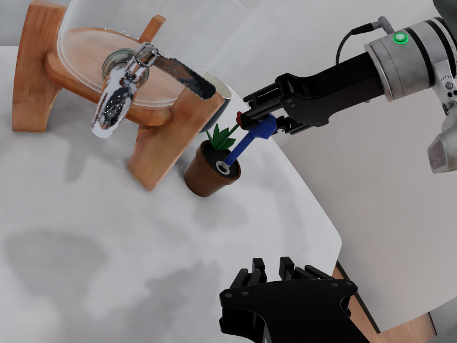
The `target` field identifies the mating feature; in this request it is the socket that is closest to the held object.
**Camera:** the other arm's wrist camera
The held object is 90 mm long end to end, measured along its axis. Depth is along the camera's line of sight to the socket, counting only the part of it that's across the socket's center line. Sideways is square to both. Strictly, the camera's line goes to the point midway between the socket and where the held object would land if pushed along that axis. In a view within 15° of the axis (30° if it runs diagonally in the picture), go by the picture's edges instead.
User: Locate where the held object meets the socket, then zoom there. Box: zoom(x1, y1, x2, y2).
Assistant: zoom(170, 100, 270, 200)
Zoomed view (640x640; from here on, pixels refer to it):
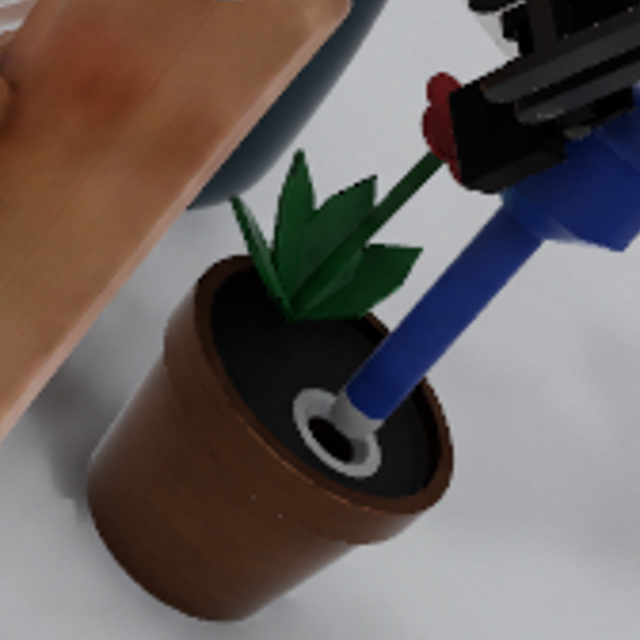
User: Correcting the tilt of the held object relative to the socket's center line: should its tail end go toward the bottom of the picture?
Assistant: Yes
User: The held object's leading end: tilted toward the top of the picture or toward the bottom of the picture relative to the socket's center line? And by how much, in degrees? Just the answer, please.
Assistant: 4° down
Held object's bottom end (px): (346, 424)
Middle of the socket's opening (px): (337, 432)
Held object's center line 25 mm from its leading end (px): (420, 339)
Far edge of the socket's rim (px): (351, 419)
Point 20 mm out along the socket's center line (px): (400, 372)
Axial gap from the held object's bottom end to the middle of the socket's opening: 3 mm
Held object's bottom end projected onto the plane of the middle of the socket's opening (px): (337, 433)
